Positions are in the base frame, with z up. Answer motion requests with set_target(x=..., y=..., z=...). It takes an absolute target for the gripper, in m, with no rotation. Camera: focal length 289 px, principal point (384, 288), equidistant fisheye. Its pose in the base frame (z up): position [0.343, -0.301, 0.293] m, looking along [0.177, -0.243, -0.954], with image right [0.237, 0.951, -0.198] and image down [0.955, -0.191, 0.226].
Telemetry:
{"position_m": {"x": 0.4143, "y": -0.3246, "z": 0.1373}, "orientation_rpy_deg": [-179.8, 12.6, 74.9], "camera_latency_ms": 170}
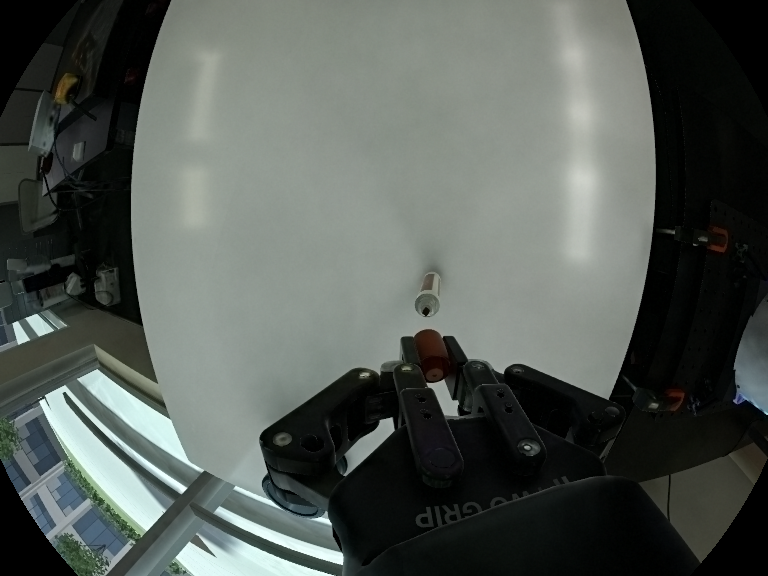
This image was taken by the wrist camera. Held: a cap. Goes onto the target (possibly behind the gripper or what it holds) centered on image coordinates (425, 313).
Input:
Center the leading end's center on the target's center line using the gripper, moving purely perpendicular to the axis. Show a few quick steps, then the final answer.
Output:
Now at {"x": 0.4143, "y": -0.3246, "z": 0.1373}
Move by {"x": -0.0111, "y": 0.0000, "z": 0.0000}
x: 0.4143 - 0.0111 = 0.4032
y: -0.3246 + 0.0000 = -0.3246
z: 0.1373 + 0.0000 = 0.1373
Answer: set_target(x=0.4032, y=-0.3246, z=0.1373)
